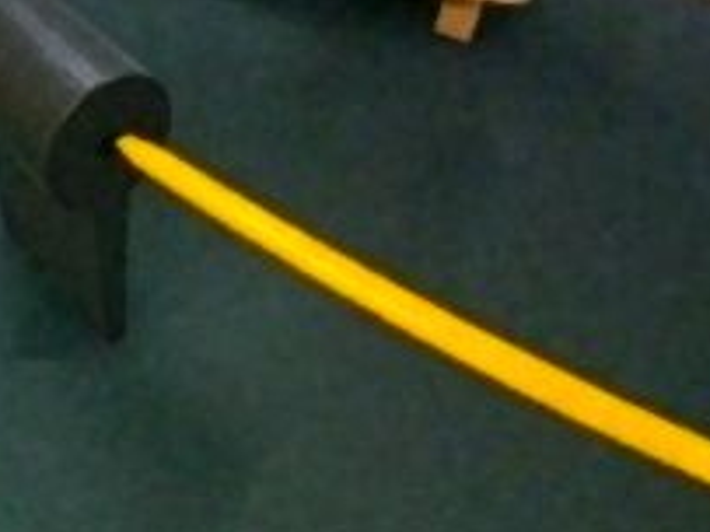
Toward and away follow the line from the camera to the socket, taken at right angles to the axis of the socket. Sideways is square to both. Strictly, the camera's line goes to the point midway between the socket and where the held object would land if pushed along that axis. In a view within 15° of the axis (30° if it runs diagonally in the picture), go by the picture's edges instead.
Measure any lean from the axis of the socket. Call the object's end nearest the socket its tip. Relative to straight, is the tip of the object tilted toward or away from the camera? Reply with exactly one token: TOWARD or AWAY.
AWAY
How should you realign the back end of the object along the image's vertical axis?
Tilt it down
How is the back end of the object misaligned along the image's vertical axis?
Tilted up
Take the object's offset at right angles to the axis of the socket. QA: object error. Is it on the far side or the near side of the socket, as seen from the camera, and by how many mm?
Near side, 9.0 mm
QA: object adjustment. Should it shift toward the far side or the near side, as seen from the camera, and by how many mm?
Far side, 9.0 mm
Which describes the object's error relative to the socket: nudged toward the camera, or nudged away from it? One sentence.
It's nudged toward the camera.
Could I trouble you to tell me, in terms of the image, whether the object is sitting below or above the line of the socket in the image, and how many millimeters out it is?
Above, 2.1 mm
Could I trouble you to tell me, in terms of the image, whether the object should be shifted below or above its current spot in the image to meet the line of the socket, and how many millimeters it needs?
Below, 2.1 mm
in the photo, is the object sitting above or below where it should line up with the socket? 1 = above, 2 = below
1
